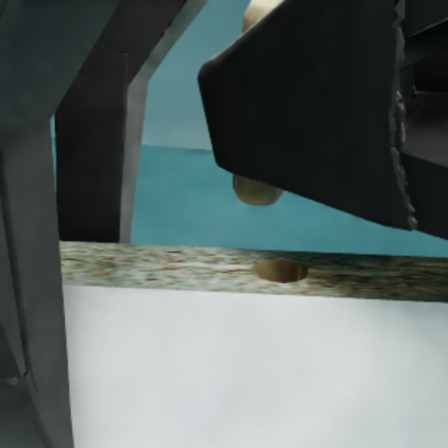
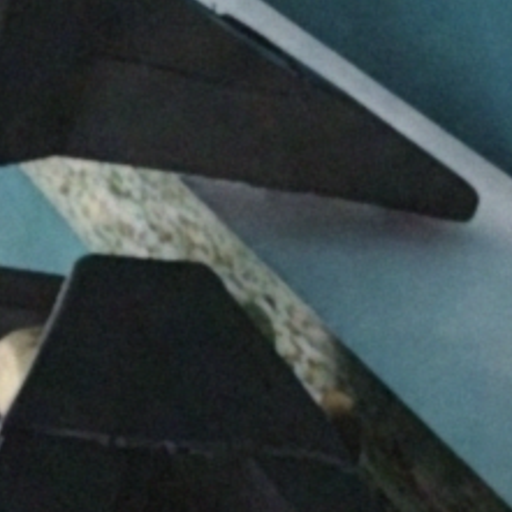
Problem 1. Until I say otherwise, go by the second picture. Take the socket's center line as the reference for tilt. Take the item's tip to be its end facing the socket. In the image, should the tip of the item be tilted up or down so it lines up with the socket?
down
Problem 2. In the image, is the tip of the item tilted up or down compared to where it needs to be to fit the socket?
up
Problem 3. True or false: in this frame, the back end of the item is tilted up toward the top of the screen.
False
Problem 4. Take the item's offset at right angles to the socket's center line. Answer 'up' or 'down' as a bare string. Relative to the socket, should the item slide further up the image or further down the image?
down
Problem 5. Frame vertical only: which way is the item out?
Toward the top
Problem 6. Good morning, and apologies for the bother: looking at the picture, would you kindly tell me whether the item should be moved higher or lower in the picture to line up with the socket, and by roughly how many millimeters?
Lower, by 8 mm
